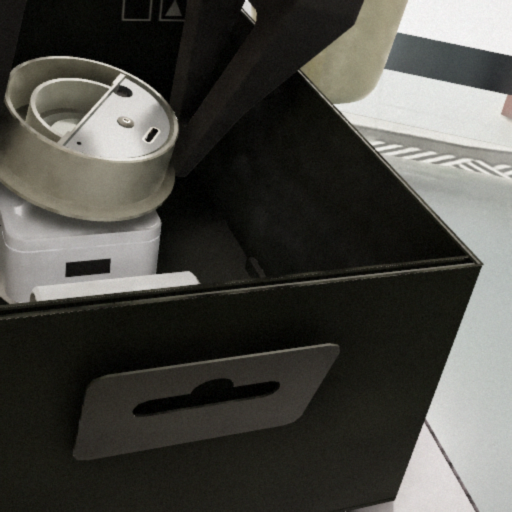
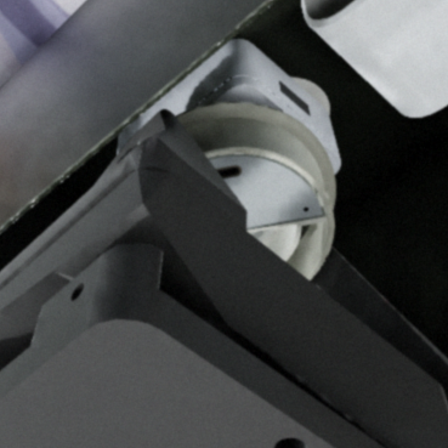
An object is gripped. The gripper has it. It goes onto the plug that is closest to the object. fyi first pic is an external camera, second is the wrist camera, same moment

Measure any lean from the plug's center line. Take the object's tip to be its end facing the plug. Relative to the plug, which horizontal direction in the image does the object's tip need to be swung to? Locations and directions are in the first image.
Right

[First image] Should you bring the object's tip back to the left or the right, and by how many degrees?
The right, 10°

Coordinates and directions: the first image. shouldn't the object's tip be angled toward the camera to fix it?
yes

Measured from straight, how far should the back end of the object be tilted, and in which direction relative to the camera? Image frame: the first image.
7°, away from the camera

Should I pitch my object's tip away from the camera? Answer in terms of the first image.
No.

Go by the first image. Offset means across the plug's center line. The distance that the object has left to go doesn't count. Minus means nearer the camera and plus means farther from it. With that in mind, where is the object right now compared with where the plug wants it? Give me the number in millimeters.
-1.7 mm

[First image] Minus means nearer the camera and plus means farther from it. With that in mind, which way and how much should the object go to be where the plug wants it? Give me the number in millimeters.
+1.7 mm

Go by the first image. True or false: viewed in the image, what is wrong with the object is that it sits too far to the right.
True

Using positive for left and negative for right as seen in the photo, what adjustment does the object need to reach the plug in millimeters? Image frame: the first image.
+2.3 mm

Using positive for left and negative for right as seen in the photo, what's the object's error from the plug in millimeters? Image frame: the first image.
-2.3 mm
